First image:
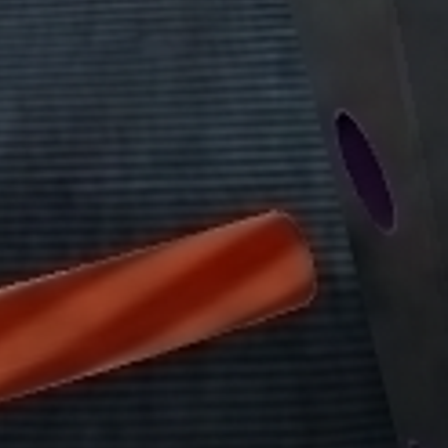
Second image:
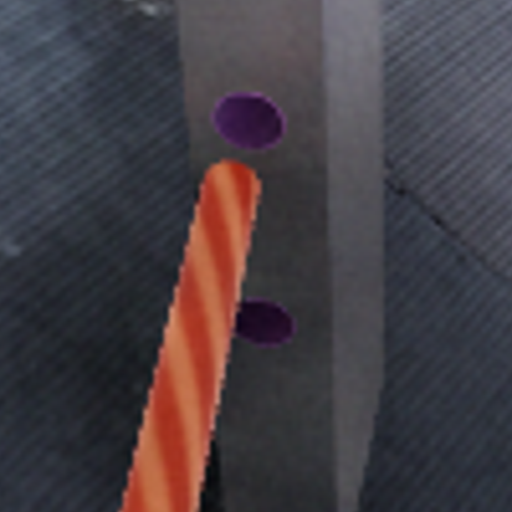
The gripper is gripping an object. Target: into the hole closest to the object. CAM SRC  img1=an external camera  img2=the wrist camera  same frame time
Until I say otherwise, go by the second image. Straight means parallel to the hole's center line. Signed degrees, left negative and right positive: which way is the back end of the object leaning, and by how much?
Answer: +3°
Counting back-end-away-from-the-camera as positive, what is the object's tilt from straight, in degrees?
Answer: -13 degrees
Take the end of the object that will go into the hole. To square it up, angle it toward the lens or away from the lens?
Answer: Toward the lens
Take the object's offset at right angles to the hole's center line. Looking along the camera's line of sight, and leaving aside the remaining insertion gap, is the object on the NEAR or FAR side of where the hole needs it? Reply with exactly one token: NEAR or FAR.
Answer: FAR
